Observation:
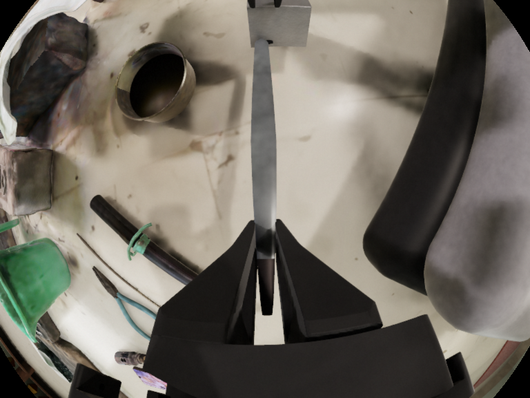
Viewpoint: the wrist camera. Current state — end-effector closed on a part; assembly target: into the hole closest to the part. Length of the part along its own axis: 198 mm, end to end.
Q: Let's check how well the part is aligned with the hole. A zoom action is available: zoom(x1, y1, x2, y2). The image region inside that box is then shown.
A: zoom(190, 10, 290, 110)
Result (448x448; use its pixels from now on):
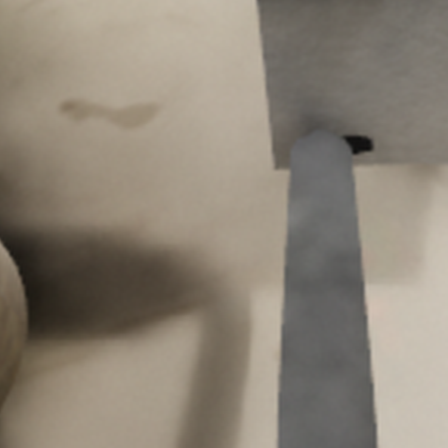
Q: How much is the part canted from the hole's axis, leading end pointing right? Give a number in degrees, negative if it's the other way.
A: 0
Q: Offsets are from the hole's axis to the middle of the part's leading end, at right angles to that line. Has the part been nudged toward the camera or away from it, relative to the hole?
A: Toward it
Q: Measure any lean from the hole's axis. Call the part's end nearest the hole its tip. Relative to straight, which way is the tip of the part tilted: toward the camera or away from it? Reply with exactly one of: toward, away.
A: toward
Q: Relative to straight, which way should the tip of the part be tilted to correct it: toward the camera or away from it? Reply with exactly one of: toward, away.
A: away
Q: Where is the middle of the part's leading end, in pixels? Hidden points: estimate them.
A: [320, 137]
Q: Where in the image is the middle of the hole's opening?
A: [340, 145]
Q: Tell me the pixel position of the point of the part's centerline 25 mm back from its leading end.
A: [322, 215]
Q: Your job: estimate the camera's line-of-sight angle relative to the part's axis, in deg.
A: 35
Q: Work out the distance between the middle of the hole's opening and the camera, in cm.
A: 19.6 cm
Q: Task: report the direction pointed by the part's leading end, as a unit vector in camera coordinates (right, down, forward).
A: [-0.02, -0.98, 0.19]
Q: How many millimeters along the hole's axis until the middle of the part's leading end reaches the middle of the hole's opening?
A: 1 mm
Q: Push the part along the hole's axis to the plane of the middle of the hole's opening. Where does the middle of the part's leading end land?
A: [320, 134]
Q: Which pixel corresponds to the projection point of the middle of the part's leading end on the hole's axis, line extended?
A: [340, 148]
